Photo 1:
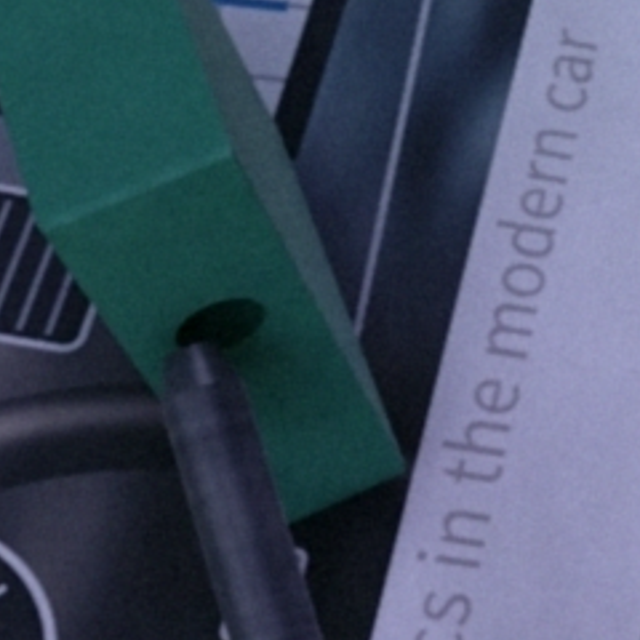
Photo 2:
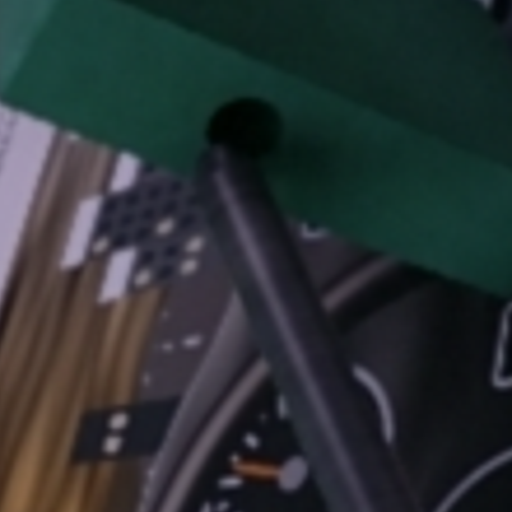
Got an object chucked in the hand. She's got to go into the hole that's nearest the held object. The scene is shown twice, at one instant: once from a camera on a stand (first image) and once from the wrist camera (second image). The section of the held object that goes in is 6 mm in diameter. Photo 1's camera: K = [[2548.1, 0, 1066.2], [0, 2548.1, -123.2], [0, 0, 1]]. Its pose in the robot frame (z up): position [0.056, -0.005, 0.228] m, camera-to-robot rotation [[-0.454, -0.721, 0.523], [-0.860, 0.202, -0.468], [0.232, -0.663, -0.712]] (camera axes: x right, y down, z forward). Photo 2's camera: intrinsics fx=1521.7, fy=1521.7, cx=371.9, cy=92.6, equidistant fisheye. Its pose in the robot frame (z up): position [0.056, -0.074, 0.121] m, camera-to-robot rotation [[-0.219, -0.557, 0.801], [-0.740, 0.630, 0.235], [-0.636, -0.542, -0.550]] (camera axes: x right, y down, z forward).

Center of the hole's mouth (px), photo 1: (220, 325)
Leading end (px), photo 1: (190, 353)
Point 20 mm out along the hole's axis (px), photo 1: (299, 554)
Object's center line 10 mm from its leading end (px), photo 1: (228, 479)
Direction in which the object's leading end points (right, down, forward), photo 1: [-0.39, -0.86, 0.34]
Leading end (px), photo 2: (218, 159)
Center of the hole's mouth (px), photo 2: (245, 130)
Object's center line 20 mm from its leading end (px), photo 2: (297, 338)
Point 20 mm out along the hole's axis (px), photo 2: (285, 281)
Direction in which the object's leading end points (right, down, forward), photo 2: [-0.37, -0.67, 0.65]
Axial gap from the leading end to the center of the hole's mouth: 2 mm
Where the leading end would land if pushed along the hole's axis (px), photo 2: (215, 145)
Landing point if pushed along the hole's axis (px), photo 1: (182, 330)
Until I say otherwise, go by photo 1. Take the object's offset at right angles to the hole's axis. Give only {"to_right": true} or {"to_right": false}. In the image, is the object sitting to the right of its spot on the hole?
{"to_right": false}
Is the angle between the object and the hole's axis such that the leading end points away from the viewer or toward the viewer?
Toward
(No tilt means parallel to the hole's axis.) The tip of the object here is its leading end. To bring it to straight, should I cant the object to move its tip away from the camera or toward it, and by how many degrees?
Tip away from the camera, 14°
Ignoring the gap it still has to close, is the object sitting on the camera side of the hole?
Yes
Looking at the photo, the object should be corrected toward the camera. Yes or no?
No
